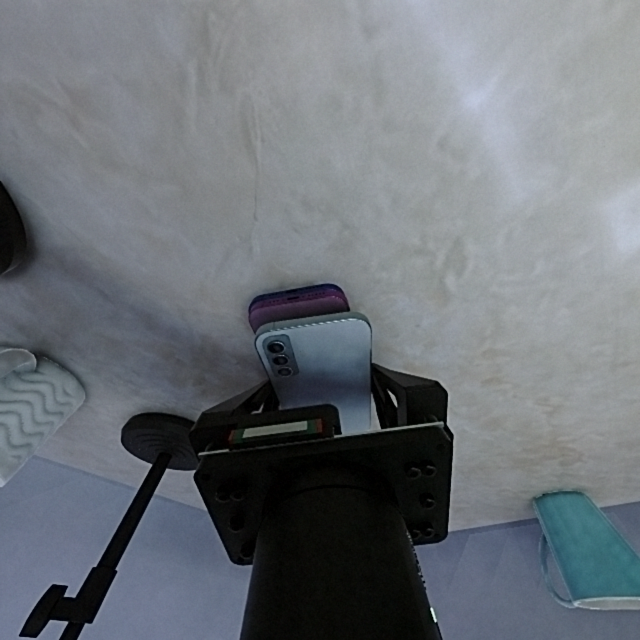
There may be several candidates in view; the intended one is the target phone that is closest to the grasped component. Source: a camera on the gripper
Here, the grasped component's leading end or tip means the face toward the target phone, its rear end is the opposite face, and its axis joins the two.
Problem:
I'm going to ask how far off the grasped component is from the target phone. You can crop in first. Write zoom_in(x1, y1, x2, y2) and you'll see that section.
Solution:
zoom_in(170, 220, 420, 470)
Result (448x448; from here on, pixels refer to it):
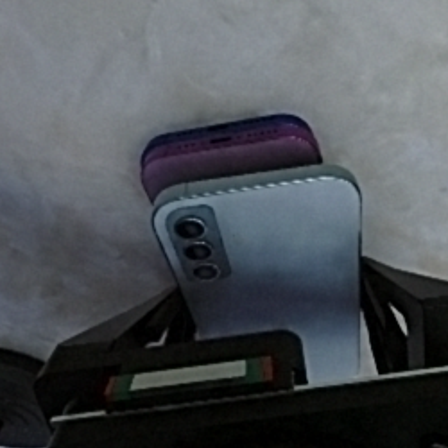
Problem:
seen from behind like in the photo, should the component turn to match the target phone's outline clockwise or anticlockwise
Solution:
anticlockwise
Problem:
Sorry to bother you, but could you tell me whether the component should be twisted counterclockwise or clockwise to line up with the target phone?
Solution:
Counterclockwise
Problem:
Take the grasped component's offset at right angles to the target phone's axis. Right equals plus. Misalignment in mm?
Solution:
5.7 mm
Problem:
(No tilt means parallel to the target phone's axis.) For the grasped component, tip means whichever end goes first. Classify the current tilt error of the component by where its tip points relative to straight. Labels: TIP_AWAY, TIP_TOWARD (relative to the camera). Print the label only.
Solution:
TIP_TOWARD
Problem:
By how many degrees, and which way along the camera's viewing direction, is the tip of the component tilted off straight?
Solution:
4° toward the camera
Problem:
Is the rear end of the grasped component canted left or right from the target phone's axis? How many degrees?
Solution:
Right, 7°
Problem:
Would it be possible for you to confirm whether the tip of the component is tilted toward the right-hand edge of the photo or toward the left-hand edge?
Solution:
It is tilted toward the left-hand edge.
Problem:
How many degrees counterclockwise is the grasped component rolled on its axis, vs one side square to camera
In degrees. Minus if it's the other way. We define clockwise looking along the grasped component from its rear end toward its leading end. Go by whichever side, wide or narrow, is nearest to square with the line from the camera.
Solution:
4
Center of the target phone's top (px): (264, 278)
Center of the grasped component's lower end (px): (275, 298)
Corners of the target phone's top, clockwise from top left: (128, 160), (315, 129), (359, 361), (232, 370)
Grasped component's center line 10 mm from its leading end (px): (277, 319)
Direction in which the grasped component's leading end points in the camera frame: [-0.07, -0.65, 0.75]
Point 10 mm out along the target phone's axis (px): (263, 296)
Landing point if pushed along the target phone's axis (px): (276, 278)
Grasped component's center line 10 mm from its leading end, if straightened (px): (274, 318)
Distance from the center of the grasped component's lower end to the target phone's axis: 5.8 mm
